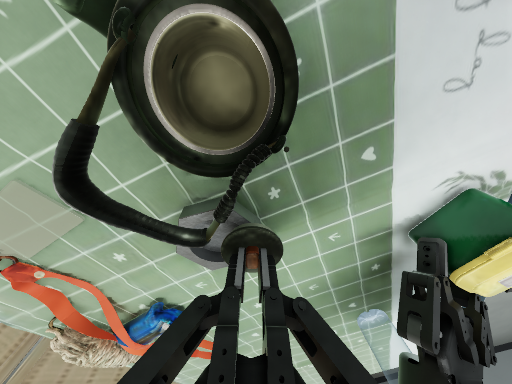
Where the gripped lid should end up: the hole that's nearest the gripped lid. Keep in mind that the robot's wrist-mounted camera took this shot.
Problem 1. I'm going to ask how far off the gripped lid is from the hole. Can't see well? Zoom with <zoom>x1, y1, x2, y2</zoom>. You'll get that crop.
<zoom>180, 100, 390, 310</zoom>
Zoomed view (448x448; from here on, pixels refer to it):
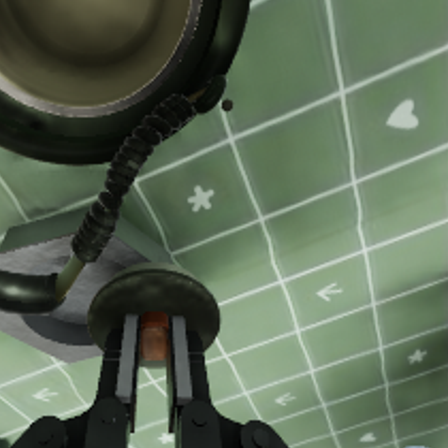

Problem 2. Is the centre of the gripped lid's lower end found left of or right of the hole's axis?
right

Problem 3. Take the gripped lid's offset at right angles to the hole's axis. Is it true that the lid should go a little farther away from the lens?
Yes

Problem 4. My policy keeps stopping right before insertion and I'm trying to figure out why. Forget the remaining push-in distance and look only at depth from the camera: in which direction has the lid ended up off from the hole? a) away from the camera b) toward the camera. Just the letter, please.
b

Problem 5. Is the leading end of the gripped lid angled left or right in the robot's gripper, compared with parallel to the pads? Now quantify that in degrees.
0°

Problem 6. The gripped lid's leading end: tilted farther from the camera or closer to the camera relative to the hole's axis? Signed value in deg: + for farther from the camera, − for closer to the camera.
1

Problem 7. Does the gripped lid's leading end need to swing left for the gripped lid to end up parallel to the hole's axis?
yes
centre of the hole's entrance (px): [82, 304]
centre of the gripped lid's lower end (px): [154, 302]
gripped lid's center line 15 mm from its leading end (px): [154, 327]
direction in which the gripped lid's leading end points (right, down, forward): [-0.01, -0.48, 0.88]
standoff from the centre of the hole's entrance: 4.0 mm
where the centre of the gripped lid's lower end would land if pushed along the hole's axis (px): [153, 295]
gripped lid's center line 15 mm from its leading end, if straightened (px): [157, 327]
